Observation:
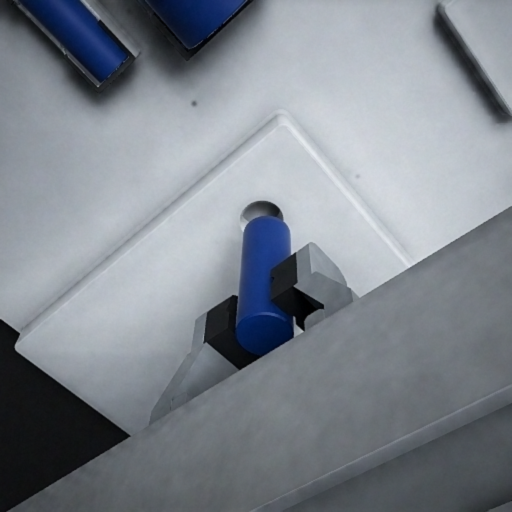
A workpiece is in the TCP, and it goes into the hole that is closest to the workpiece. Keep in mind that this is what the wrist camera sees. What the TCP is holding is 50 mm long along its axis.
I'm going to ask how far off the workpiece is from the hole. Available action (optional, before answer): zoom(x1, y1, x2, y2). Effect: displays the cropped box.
zoom(150, 90, 450, 390)
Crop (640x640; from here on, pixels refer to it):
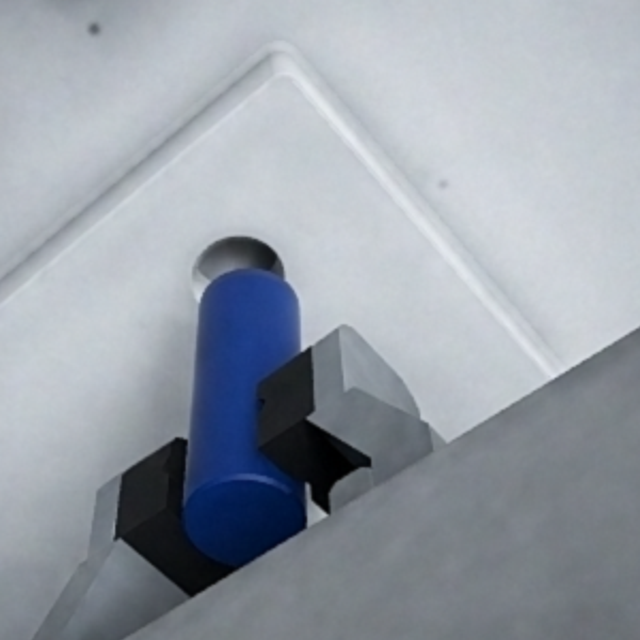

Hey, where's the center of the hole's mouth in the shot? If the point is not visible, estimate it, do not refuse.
x=238, y=279

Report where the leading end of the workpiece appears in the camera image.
x=249, y=309

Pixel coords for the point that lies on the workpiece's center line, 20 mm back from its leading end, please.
x=247, y=384

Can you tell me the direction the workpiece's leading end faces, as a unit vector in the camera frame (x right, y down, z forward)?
[0.03, -0.59, 0.81]

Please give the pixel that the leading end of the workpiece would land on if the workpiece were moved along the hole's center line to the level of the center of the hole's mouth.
x=241, y=239

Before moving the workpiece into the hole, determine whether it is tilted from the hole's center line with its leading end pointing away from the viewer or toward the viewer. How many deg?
6 degrees toward

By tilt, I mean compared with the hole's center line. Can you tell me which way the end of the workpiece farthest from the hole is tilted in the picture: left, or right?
Left

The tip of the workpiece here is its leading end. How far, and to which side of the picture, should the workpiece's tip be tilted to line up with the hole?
4° to the left

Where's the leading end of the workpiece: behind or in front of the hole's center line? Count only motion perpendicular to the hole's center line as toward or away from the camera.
In front

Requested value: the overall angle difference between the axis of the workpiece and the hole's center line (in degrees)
8
